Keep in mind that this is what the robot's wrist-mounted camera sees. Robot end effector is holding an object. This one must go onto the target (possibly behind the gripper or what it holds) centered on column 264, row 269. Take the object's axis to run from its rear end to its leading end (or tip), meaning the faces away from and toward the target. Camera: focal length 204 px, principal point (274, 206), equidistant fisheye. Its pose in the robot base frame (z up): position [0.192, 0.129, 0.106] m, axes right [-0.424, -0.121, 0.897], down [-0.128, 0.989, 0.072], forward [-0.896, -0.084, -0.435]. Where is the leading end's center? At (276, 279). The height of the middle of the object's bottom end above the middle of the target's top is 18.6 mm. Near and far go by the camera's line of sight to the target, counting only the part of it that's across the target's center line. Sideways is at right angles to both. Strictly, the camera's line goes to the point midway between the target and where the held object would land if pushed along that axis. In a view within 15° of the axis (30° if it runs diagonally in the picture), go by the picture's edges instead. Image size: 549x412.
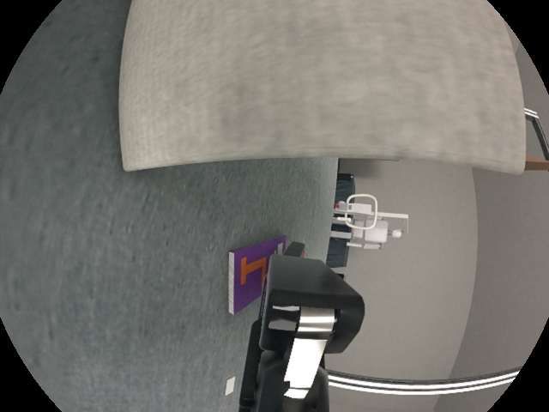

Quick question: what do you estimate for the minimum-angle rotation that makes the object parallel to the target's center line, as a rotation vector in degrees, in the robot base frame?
[5, 12, 0]

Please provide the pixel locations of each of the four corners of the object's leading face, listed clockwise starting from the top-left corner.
(291, 241), (283, 281), (254, 332), (263, 276)

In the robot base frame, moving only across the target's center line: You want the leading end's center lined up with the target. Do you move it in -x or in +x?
-x

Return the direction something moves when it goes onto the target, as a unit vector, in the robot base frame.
[0.00, 0.00, -1.00]

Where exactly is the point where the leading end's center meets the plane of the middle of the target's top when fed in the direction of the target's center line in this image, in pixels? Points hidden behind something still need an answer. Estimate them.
(260, 276)

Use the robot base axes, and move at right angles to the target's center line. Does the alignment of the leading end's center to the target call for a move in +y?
No

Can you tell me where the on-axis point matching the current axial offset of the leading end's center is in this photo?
(280, 272)

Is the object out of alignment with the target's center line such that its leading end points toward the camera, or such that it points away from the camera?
Toward

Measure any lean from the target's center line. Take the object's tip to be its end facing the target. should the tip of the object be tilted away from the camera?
yes

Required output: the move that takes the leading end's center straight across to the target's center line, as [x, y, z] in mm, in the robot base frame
[-7.9, -6.4, 0.0]

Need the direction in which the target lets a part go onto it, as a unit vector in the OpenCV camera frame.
[-0.90, -0.07, 0.44]

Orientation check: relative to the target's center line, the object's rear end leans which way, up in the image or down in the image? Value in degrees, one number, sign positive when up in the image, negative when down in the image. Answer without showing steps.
-1

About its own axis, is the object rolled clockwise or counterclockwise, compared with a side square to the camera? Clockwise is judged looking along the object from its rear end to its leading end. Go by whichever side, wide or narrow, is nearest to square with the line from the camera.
Counterclockwise

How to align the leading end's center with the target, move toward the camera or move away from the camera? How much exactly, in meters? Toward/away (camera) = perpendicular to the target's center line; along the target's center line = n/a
Can't tell exactly from this view: probably between 0.0020 m toward and 0.0090 m away. I'd look again from closer, or from another side.
